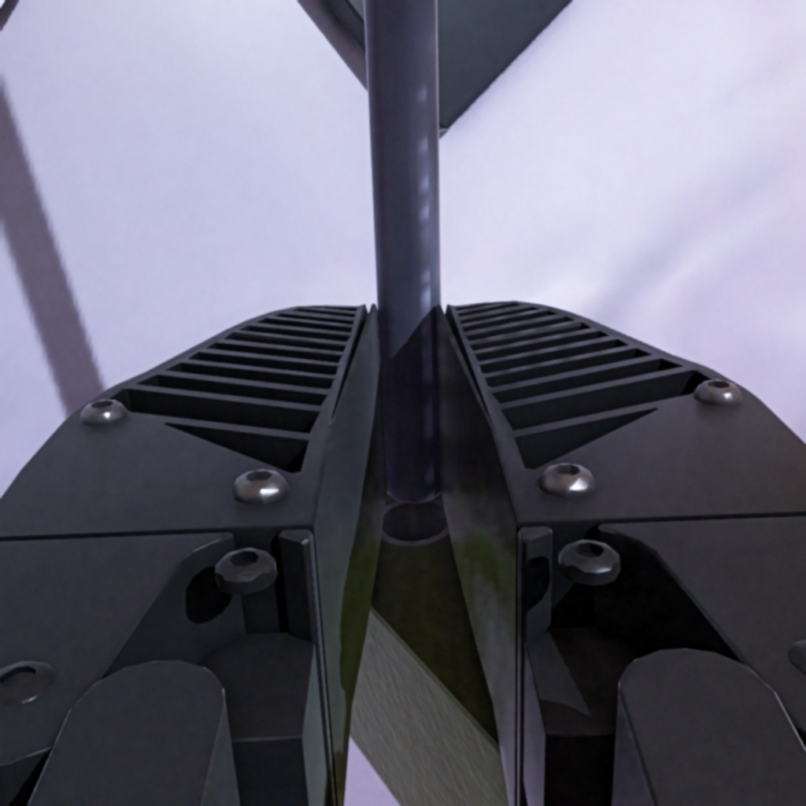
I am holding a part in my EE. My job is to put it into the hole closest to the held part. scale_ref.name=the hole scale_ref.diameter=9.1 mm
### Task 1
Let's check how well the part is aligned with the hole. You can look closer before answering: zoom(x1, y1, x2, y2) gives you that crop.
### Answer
zoom(290, 290, 610, 610)
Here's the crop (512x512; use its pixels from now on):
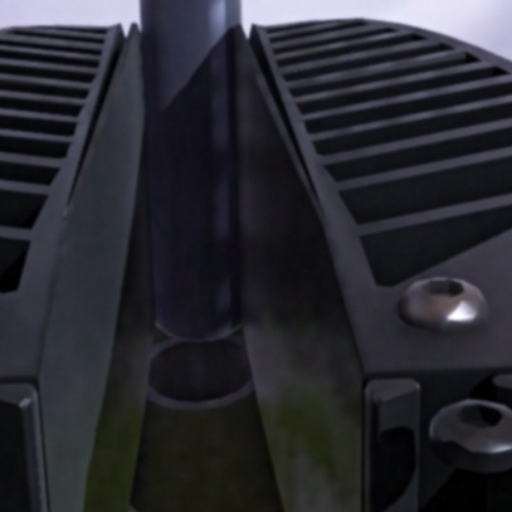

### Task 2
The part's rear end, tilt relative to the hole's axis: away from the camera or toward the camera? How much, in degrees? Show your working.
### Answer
Leading end at x=199, y=322
20 mm back along its center line: x=193, y=105
If it were straight, that would be at x=174, y=111
The difference has a component of 5.0 px away from the camera
At about 5.19 px/mm, that's 5.0 / 5.19 = 1.0 mm
Its rear end leans asin(1.0 / 20) = 3° that way, so its leading end points toward the camera
=> Away, 3 degrees

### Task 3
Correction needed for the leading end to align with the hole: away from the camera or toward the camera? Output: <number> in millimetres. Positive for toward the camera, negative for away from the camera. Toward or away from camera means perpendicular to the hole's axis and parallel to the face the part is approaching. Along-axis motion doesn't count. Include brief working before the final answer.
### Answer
Leading end at x=199, y=322, hole at x=200, y=368
Gap along the axis ≈ 1.7 mm
Pushed straight in, it lands at x=201, y=338
Its miss has a component of 29.6 px away from the camera
Scale that way ≈ 6.65 px/mm
Offset = 29.6 / 6.65 = 4.5 mm
=> 4.5

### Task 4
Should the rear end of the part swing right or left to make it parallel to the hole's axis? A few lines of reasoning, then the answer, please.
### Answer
Leading end at x=199, y=322
20 mm back along its center line: x=193, y=105
If it were straight, that would be at x=174, y=111
The difference has a component of 20.1 px right
At about 12.56 px/mm, that's 20.1 / 12.56 = 1.6 mm
Its rear end leans asin(1.6 / 20) = 5° that way, so its leading end points left
=> Left

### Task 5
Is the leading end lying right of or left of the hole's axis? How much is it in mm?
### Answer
Right, 0.4 mm

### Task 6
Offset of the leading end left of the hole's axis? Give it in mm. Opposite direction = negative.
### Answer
-0.4
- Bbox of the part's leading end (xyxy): [153, 300, 245, 346]
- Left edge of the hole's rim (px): x=145, y=375
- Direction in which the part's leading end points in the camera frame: [0.03, 0.91, 0.41]
